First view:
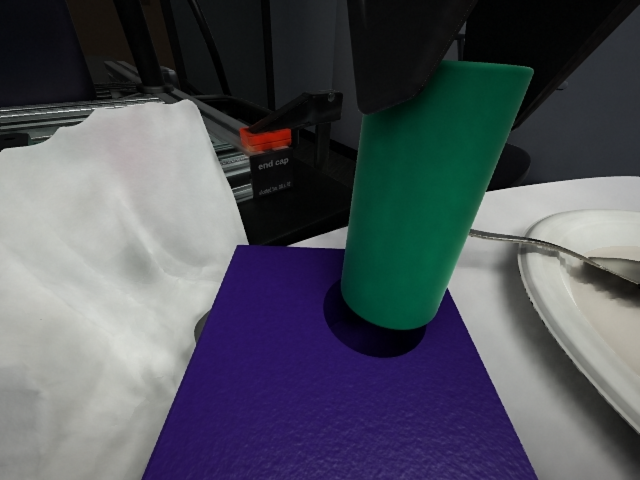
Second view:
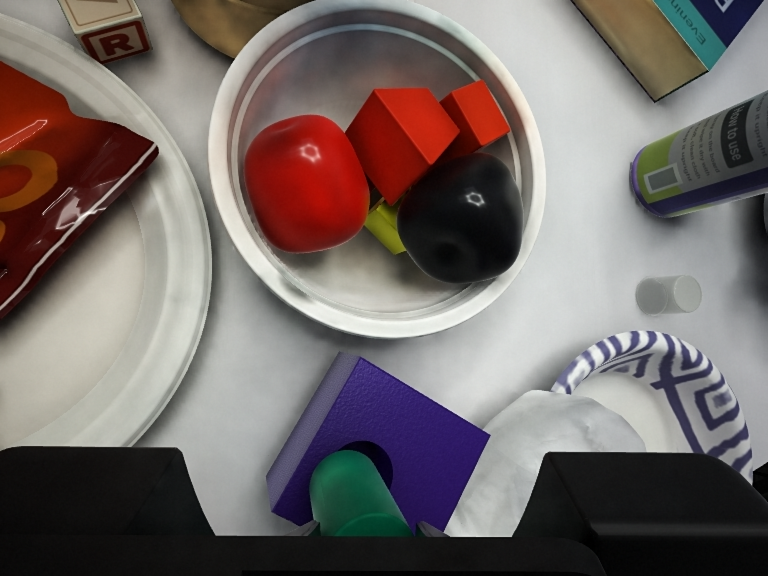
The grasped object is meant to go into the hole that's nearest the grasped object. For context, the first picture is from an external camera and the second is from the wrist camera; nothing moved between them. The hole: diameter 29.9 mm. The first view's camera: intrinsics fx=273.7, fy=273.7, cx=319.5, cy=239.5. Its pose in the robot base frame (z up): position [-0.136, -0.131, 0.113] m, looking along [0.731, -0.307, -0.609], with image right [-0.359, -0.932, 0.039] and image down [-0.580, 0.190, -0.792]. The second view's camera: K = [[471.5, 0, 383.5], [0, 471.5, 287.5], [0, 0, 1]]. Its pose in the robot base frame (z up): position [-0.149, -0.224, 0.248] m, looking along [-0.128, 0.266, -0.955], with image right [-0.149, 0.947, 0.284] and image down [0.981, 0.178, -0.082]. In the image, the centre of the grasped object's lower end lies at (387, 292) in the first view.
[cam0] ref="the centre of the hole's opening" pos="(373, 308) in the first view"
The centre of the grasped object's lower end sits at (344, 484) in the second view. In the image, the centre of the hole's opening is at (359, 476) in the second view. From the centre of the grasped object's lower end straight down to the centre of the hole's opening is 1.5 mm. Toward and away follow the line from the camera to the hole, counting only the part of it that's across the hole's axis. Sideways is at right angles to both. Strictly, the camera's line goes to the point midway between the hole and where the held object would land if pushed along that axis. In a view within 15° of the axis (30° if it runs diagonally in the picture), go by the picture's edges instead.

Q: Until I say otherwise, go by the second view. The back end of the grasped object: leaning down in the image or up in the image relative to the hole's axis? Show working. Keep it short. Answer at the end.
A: Leading end at (344, 484)
30 mm back along its center line: (356, 518)
If it were straight, that would be at (361, 511)
The difference has a component of 6.4 px down in the image
At about 2.94 px/mm, that's 6.4 / 2.94 = 2.2 mm
Its back end leans asin(2.2 / 30) = 4° that way, so its leading end points up in the image
So: down
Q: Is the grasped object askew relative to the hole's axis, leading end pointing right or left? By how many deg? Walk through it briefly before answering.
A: Leading end at (344, 484)
30 mm back along its center line: (356, 518)
If it were straight, that would be at (361, 511)
The difference has a component of 5.5 px left
At about 2.78 px/mm, that's 5.5 / 2.78 = 2.0 mm
Its back end leans asin(2.0 / 30) = 4° that way, so its leading end points right
So: 4° right
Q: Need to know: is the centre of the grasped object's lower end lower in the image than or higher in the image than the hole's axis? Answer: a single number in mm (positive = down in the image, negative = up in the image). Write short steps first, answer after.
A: Leading end at (344, 484), hole at (359, 476)
Gap along the axis ≈ 1.5 mm
Pushed straight in, it lands at (343, 483)
Its miss has a component of 5.2 px down in the image
Scale that way ≈ 2.46 px/mm
Offset = 5.2 / 2.46 = 2.1 mm
So: 2.1
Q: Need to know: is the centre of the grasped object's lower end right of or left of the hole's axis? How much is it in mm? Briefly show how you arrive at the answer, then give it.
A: Leading end at (344, 484), hole at (359, 476)
Gap along the axis ≈ 1.5 mm
Pushed straight in, it lands at (343, 483)
Its miss has a component of 15.7 px left
Scale that way ≈ 2.34 px/mm
Offset = 15.7 / 2.34 = 6.7 mm
So: 6.7 mm left
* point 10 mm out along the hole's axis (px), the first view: (379, 285)
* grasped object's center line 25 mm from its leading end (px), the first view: (406, 219)
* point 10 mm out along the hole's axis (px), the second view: (365, 484)
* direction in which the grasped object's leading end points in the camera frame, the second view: [-0.22, 0.01, 0.98]
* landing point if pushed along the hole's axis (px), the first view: (386, 295)
